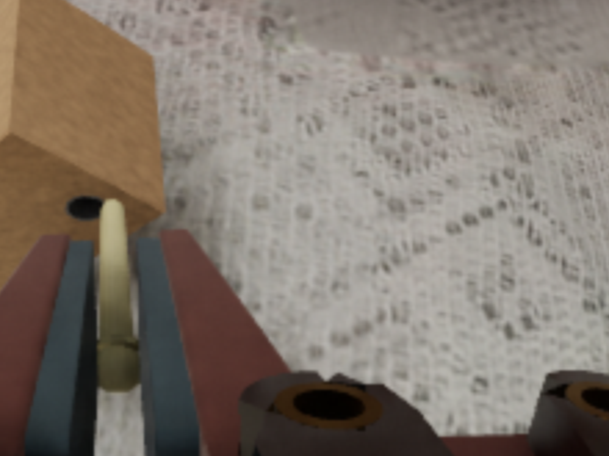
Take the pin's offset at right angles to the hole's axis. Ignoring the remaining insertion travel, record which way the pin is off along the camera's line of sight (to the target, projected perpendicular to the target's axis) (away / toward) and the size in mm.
Toward, 6.1 mm

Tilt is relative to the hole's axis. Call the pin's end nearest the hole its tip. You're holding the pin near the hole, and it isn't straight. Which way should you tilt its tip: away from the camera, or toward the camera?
away

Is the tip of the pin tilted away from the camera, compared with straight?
No

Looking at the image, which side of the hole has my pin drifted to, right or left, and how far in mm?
Right, 4.0 mm

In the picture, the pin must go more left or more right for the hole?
More left
